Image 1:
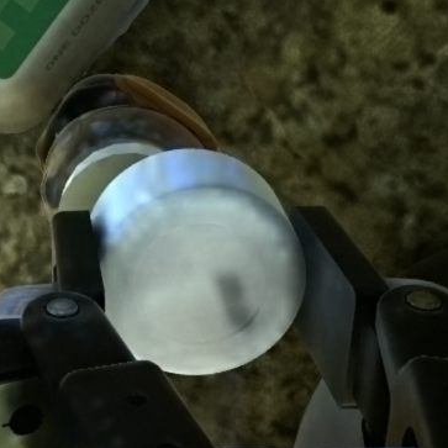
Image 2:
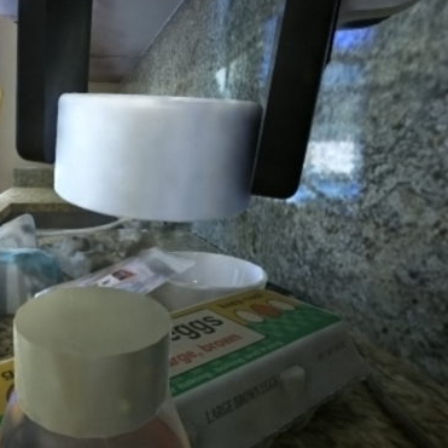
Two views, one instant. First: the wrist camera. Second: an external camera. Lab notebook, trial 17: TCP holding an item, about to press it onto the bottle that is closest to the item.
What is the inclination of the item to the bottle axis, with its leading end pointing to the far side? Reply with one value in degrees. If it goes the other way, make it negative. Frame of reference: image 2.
10
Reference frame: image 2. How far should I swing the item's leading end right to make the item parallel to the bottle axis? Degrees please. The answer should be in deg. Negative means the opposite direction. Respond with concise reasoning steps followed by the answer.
Leading end at [149, 189]
10 mm back along its center line: [153, 142]
If it were straight, that would be at [151, 141]
The difference has a component of 1.8 px right
At about 4.8 px/mm, that's 1.8 / 4.8 = 0.4 mm
Its back end leans asin(0.4 / 10) = 2° that way, so its leading end points left
Final answer: 2
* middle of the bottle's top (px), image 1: [128, 225]
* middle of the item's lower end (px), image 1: [185, 243]
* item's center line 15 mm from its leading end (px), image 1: [196, 276]
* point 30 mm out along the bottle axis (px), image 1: [128, 261]
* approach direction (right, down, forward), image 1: [0.11, -0.16, 0.98]
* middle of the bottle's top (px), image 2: [92, 313]
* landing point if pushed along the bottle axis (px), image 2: [145, 315]
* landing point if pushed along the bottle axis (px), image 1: [177, 211]
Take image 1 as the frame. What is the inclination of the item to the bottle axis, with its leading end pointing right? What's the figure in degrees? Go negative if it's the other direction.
-5
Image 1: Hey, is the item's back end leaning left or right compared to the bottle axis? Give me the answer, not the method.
right
